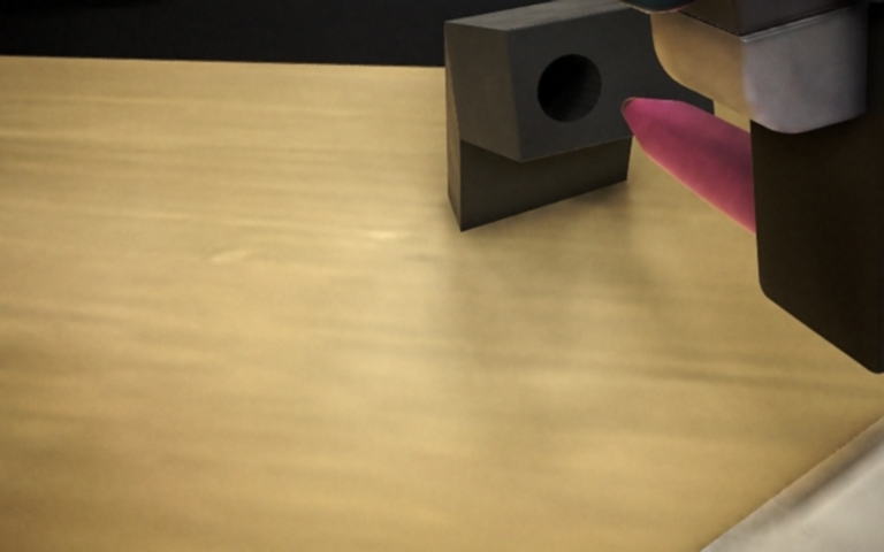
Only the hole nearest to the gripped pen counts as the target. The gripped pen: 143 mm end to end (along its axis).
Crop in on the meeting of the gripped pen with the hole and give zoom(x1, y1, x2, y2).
zoom(470, 0, 840, 370)
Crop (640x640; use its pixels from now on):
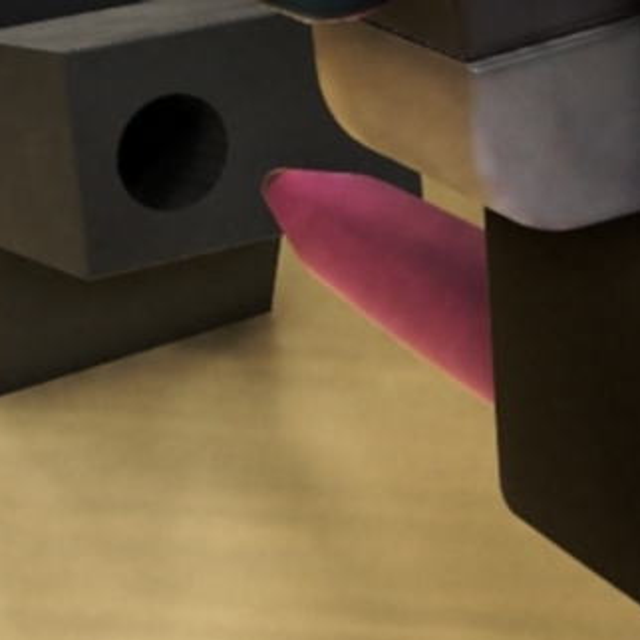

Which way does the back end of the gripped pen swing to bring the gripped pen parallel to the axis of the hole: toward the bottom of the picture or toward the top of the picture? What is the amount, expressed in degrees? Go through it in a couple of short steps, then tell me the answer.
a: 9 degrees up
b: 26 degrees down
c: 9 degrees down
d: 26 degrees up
Leading end at (274, 182)
20 mm back along its center line: (387, 253)
If it were straight, that would be at (401, 212)
The difference has a component of 42.2 px toward the bottom of the picture
At about 12.62 px/mm, that's 42.2 / 12.62 = 3.3 mm
Its back end leans asin(3.3 / 20) = 9° that way, so its leading end points toward the top of the picture
Final answer: a
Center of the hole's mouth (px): (173, 153)
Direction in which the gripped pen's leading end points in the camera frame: [-0.32, -0.41, 0.86]
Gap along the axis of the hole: 20.2 mm
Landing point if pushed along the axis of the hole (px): (169, 158)
